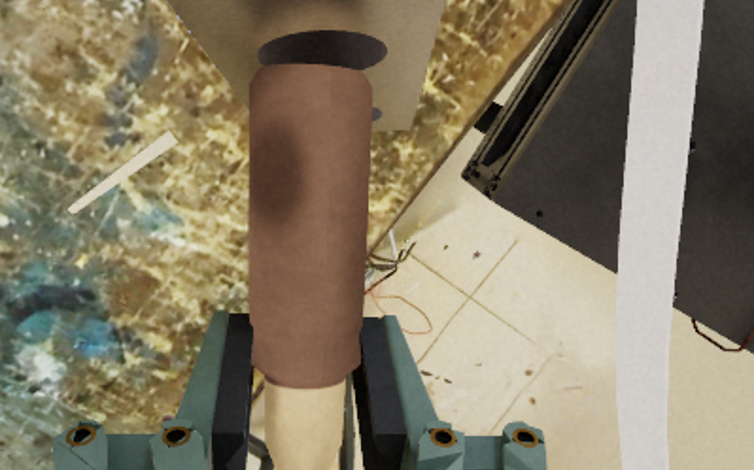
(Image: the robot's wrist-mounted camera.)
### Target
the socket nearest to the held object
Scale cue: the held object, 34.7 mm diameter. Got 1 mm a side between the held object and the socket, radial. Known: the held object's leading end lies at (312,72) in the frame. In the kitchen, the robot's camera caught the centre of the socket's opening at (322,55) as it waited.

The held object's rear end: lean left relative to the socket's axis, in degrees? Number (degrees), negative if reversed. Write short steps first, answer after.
Leading end at (312,72)
50 mm back along its center line: (308,248)
If it were straight, that would be at (322,249)
The difference has a component of 14.4 px left
At about 3.46 px/mm, that's 14.4 / 3.46 = 4.2 mm
Its rear end leans asin(4.2 / 50) = 5° that way, so its leading end points right
So: 5

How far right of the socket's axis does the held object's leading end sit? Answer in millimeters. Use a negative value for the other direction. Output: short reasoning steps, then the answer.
Leading end at (312,72), socket at (322,55)
Gap along the axis ≈ 4.8 mm
Pushed straight in, it lands at (311,55)
Its miss has a component of 11.3 px left
Scale that way ≈ 3.54 px/mm
Offset = 11.3 / 3.54 = 3.2 mm
So: -3.2

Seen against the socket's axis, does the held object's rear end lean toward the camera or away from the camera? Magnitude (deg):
9° away

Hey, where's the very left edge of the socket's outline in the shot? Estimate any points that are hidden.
(256,58)

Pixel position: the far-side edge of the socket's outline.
(323,76)

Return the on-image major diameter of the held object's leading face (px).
113

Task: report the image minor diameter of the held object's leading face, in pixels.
18

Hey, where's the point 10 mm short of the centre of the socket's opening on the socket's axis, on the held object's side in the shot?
(324,90)

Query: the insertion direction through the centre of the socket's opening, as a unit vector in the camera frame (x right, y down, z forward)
[-0.06, -1.00, -0.01]

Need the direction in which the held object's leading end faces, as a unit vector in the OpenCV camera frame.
[0.03, -0.99, -0.17]

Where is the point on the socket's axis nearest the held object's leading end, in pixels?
(323,72)
